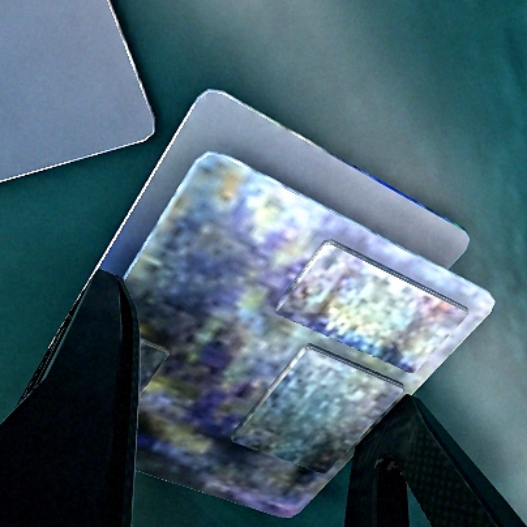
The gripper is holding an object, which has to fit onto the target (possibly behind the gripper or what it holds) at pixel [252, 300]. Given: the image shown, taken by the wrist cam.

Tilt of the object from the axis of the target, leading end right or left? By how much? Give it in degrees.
Left, 1.4 deg

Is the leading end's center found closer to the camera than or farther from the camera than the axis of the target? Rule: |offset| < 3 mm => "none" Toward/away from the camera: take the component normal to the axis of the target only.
Farther

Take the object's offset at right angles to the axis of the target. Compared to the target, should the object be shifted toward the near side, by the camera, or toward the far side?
Toward the near side, 4.2 mm.

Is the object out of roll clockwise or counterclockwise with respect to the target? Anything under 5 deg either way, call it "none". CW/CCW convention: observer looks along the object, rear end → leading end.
none
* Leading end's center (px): (256,366)
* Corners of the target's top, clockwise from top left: (203,80), (480,235), (287,453), (41,360)
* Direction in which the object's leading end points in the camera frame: [-0.08, -0.50, 0.86]
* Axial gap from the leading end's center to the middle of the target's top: 13.6 mm
